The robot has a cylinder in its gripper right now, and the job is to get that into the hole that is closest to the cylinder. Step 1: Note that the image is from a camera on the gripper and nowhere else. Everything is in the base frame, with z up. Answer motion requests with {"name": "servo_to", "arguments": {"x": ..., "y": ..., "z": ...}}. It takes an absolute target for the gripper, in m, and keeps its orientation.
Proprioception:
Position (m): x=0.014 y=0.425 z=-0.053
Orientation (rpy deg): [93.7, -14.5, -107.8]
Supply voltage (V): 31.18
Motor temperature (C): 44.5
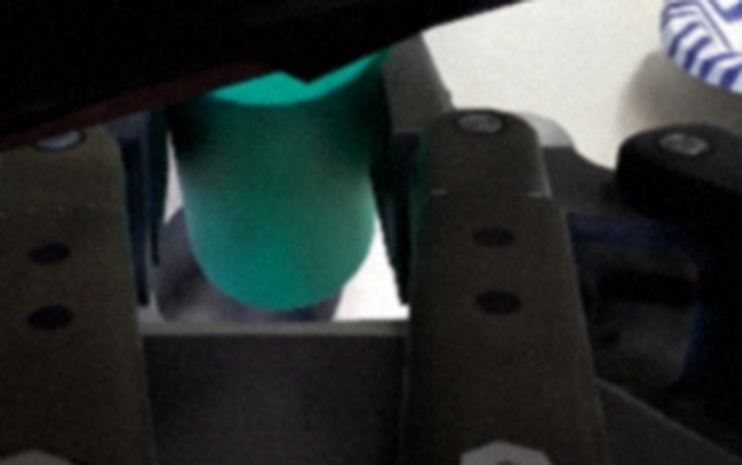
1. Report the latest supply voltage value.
31.18 V
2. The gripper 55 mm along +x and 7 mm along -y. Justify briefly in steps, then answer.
Now at x=0.014 y=0.425 z=-0.053
Move by x=0.055 y=-0.007 z=0.000
x: 0.014 + 0.055 = 0.069
y: 0.425 - 0.007 = 0.418
z: -0.053 + 0.000 = -0.053
=> {"name": "servo_to", "arguments": {"x": 0.069, "y": 0.418, "z": -0.053}}
